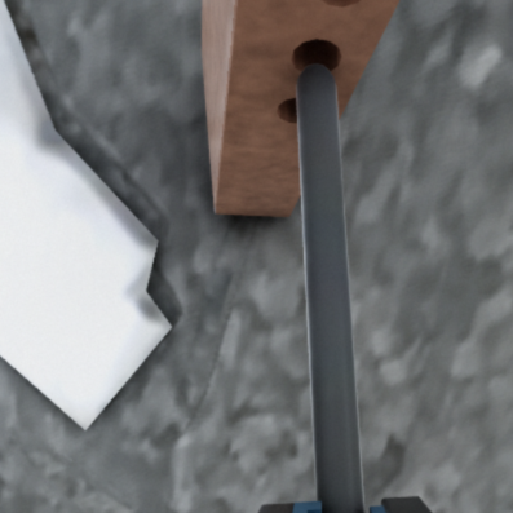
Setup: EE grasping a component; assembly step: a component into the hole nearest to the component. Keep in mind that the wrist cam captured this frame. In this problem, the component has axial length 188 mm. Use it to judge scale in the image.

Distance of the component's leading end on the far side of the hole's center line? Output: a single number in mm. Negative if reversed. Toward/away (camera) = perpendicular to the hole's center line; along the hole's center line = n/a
+2.9
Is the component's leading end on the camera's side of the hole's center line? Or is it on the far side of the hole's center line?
Far side
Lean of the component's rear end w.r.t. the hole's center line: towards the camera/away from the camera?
Towards
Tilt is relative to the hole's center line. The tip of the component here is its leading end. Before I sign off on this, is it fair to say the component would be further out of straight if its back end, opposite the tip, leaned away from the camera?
No
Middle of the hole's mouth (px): (316, 58)
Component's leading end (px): (315, 78)
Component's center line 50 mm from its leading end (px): (330, 330)
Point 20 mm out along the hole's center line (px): (323, 174)
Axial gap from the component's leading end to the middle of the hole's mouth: 1.6 mm
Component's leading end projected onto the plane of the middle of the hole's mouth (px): (315, 69)
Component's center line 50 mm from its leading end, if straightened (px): (330, 349)
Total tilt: 16 degrees
